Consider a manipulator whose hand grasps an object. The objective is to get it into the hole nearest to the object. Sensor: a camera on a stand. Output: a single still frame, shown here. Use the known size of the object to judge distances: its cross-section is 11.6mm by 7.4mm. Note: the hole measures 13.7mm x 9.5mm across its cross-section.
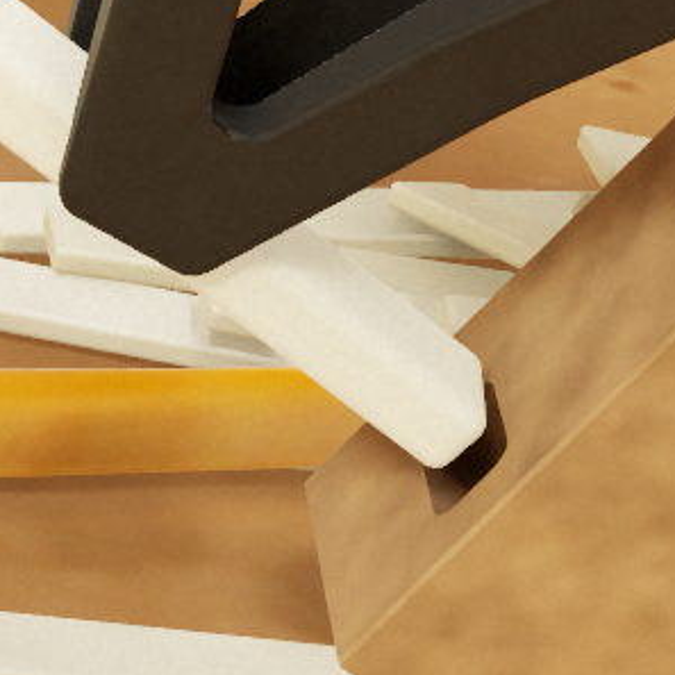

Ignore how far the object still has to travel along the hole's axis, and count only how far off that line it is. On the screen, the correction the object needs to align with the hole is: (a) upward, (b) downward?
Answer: (b) downward

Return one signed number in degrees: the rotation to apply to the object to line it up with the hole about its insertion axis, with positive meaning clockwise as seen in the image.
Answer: -6

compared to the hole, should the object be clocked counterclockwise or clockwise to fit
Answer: counterclockwise

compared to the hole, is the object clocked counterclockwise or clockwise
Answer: clockwise

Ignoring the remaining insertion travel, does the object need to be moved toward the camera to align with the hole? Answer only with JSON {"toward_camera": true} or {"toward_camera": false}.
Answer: {"toward_camera": true}

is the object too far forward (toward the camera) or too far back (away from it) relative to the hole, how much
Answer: too far back, 0.8 mm

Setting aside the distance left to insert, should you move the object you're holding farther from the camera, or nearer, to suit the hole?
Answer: Nearer

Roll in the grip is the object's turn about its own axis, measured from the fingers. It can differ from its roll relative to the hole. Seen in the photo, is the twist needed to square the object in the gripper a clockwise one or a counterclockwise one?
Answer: It's a counterclockwise twist.

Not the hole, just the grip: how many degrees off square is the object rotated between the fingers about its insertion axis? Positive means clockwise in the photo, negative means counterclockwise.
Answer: 7°
